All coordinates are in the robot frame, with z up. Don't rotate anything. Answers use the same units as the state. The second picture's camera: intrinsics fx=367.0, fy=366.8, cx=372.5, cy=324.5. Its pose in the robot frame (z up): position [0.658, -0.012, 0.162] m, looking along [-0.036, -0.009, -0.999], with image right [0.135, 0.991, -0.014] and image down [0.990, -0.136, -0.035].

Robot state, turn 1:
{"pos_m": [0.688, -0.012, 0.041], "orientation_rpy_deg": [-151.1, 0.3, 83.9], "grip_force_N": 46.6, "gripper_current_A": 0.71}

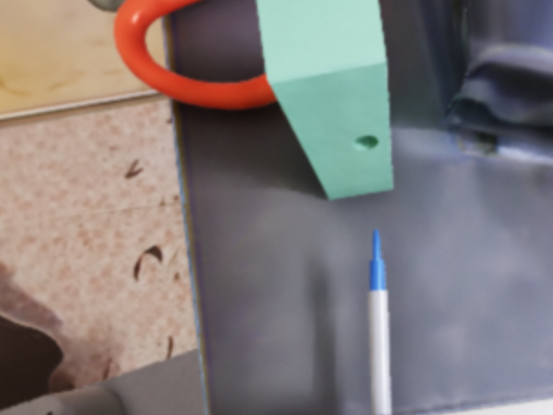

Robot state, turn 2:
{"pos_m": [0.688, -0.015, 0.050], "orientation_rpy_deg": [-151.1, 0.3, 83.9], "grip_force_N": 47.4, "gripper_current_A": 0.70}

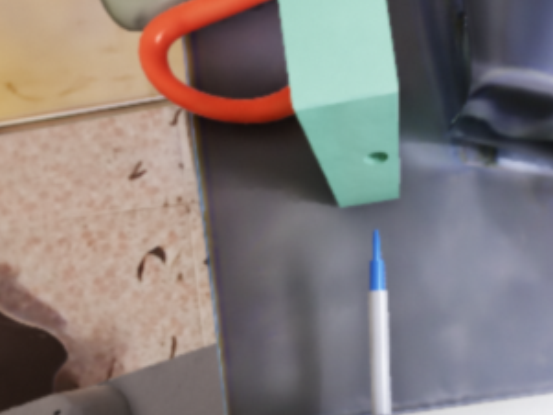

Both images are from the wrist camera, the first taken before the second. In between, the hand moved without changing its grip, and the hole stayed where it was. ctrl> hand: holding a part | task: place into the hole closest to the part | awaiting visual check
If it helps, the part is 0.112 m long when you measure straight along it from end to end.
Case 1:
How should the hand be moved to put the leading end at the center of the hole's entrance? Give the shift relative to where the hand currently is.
[-0.021, 0.003, 0.000]
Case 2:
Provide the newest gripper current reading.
0.70 A
